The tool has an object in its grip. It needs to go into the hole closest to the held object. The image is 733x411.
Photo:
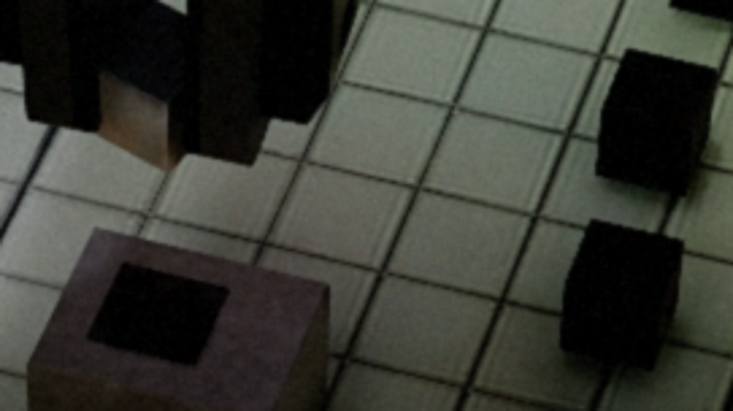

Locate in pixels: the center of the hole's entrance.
(158, 313)
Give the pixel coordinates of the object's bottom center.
(155, 117)
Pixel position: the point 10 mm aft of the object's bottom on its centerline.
(154, 51)
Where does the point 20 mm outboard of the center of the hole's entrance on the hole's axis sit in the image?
(157, 179)
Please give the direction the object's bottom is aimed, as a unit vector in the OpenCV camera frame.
[-0.01, 0.62, 0.79]
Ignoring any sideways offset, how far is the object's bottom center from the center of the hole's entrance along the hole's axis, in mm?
29.1 mm
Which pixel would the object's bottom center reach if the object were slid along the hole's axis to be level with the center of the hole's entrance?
(156, 315)
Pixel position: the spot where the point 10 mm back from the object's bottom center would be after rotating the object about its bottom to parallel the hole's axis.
(155, 45)
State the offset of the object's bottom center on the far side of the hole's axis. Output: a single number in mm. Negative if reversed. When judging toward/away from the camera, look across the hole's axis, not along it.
-0.2
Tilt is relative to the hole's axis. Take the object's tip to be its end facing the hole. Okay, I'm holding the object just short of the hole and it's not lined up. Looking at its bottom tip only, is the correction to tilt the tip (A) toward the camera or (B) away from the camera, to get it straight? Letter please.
A
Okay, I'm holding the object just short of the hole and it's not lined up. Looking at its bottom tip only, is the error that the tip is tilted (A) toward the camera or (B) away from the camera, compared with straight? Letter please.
B
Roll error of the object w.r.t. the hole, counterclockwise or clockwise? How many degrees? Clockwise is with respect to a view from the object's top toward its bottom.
Clockwise, 16.8 degrees
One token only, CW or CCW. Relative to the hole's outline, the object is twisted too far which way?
CW
